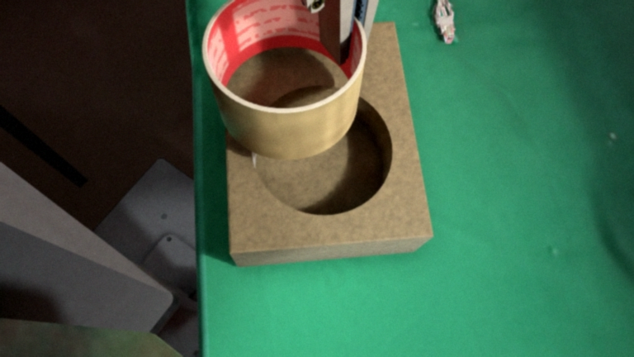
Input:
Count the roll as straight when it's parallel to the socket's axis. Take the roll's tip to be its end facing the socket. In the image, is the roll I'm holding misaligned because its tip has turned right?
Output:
Yes

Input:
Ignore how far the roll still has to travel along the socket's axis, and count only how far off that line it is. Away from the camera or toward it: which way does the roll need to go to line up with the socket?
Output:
toward

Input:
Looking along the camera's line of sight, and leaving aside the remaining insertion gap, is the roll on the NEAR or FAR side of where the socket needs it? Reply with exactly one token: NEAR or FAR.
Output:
FAR

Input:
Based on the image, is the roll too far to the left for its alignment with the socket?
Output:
Yes

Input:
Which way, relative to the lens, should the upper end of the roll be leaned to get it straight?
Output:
Toward the lens

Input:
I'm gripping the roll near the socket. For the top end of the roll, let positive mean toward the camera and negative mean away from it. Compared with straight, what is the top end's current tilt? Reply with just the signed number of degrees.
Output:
-4

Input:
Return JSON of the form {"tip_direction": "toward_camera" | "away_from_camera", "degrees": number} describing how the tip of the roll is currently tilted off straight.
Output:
{"tip_direction": "toward_camera", "degrees": 4}
